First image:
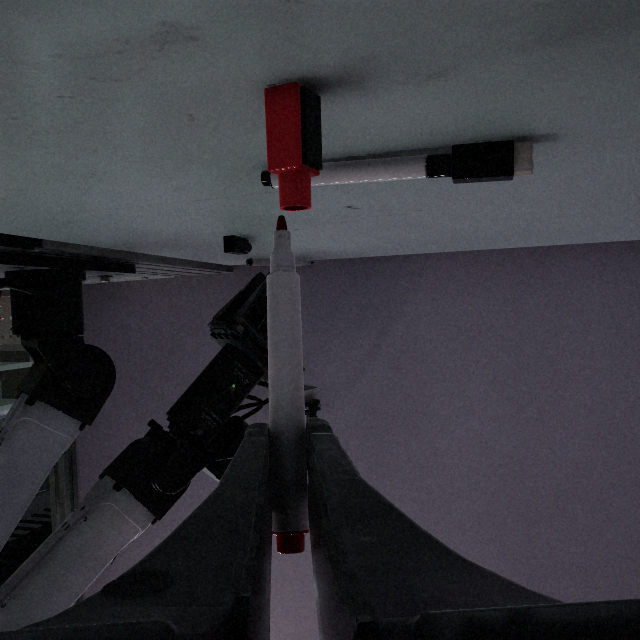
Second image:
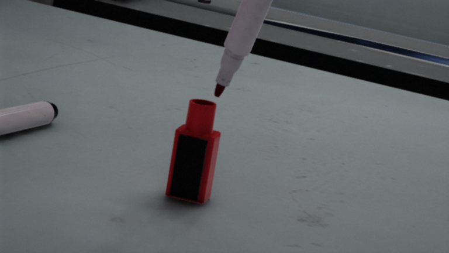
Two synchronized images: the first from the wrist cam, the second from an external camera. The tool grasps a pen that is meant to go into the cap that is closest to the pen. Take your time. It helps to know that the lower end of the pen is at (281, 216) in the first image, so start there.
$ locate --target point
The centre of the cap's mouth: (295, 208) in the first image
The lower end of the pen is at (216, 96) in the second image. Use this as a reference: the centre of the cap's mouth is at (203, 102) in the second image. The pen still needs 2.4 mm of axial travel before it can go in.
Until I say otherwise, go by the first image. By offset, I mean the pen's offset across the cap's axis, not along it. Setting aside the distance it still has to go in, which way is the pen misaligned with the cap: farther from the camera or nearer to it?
Nearer
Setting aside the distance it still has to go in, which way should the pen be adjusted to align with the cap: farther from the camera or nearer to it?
Farther
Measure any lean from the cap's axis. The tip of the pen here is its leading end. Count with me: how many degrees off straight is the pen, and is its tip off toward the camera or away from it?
17 degrees, away from the camera.
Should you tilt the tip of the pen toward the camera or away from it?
toward
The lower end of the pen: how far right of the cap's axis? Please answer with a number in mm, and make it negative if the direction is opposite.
-4.1
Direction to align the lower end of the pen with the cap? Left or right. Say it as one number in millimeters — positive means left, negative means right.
-4.1
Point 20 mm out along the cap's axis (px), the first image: (298, 278)
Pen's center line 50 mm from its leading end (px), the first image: (286, 391)
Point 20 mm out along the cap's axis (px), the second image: (212, 44)
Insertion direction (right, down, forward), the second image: [-0.16, 0.96, 0.24]
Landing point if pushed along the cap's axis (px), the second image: (215, 103)
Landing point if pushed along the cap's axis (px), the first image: (281, 207)
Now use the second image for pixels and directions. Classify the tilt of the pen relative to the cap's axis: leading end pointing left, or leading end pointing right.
Left
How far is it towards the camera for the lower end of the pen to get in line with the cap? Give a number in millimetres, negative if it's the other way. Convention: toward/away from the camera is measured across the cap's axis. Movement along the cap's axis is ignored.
1.8
